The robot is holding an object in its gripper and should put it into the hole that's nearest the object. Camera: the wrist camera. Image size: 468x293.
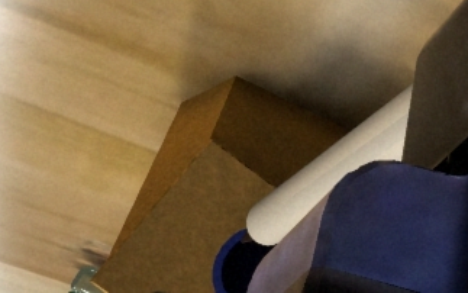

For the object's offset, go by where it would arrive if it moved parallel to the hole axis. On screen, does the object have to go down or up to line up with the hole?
Down
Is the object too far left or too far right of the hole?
left
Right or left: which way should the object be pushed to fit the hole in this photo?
It should be pushed to the right.
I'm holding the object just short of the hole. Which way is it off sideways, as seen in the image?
Left.
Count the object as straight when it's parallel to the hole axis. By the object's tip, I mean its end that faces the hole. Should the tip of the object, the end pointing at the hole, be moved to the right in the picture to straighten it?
Yes
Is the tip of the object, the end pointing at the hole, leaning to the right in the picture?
No
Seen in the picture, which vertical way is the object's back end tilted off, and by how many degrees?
Up, 13°
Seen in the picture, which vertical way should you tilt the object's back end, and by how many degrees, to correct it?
Down, 13°
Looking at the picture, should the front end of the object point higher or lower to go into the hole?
higher
